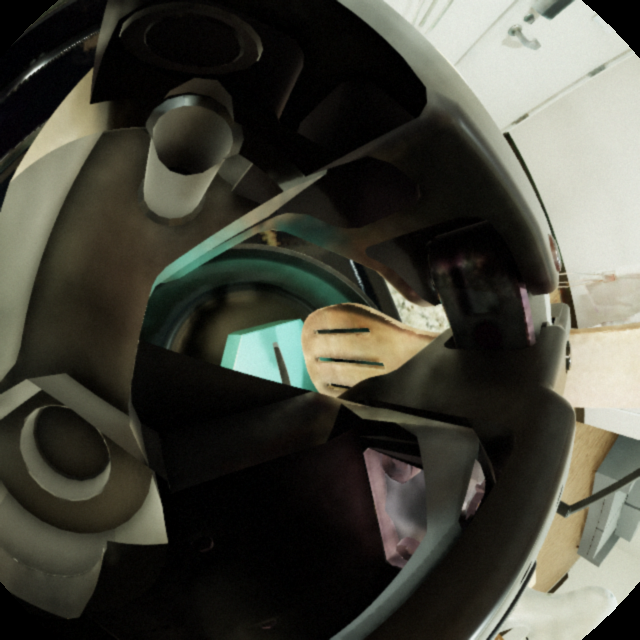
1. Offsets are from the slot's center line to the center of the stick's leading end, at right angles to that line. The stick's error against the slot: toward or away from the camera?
Toward
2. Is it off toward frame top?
Yes
